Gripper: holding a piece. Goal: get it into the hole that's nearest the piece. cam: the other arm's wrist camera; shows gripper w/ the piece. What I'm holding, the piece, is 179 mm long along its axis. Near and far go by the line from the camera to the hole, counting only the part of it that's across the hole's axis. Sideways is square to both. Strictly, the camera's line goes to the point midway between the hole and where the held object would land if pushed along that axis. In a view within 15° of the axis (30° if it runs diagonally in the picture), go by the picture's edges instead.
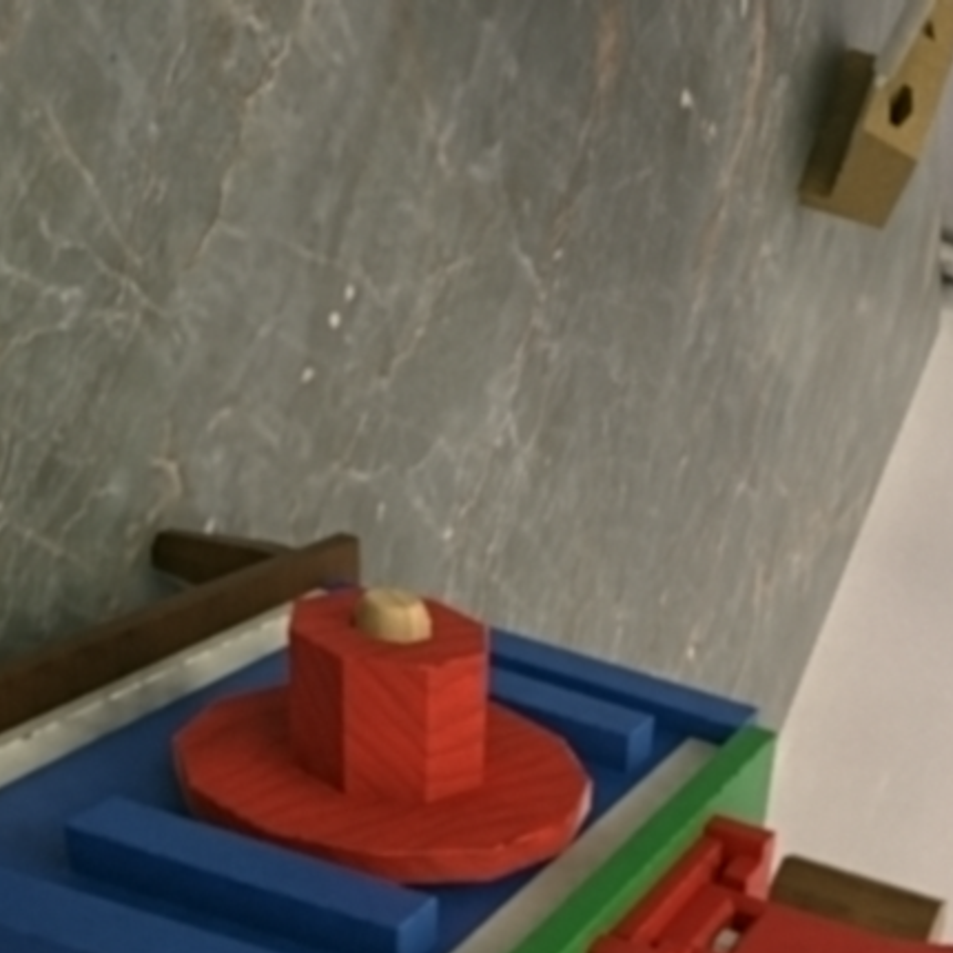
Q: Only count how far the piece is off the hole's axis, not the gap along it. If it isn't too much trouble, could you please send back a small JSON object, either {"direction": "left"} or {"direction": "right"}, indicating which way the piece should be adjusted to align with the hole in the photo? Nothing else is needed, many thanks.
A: {"direction": "right"}
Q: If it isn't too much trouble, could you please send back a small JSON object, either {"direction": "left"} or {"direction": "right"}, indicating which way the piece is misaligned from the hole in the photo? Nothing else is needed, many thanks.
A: {"direction": "left"}
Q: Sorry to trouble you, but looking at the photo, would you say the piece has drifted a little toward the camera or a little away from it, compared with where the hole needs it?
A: away
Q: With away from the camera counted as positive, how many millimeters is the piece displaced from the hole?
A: 3.5 mm
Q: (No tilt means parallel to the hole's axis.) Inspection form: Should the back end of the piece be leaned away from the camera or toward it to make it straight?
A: The back end should be leaned 13° away from the camera.
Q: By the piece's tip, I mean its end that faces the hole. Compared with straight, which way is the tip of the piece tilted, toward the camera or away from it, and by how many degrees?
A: Away from the camera, 13°
